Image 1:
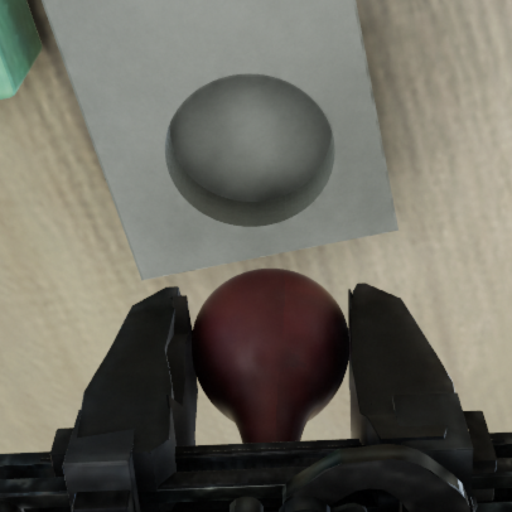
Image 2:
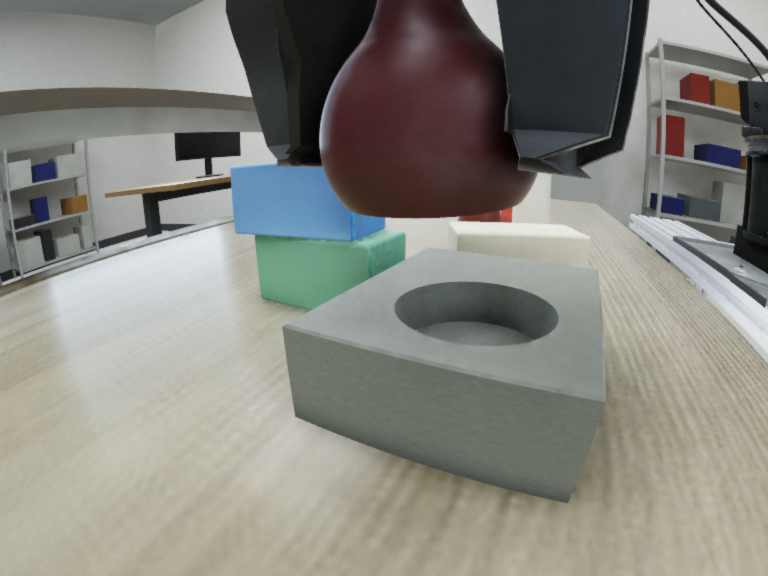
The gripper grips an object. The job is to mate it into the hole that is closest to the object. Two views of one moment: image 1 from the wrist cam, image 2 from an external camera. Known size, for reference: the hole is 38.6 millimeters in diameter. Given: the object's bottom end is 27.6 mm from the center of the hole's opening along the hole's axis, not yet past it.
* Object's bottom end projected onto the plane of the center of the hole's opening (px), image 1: (270, 249)
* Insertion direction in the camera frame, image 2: [0.01, 0.94, 0.33]
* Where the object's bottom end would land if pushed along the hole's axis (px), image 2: (429, 355)
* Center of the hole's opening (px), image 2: (477, 307)
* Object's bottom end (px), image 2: (434, 196)
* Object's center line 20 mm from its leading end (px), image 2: (425, 67)
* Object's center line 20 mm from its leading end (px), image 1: (270, 385)
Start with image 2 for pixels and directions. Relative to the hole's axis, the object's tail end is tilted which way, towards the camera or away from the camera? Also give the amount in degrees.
6 deg towards
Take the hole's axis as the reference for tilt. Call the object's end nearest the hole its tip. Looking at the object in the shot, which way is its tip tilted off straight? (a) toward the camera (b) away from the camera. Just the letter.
b
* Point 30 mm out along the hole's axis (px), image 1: (247, 220)
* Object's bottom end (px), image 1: (270, 317)
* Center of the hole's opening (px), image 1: (250, 153)
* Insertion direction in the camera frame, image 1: [-0.02, -0.50, 0.87]
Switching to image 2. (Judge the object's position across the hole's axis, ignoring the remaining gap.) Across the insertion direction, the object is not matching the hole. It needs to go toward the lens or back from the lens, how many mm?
Back from the lens, 24.5 mm.
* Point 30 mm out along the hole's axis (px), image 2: (483, 176)
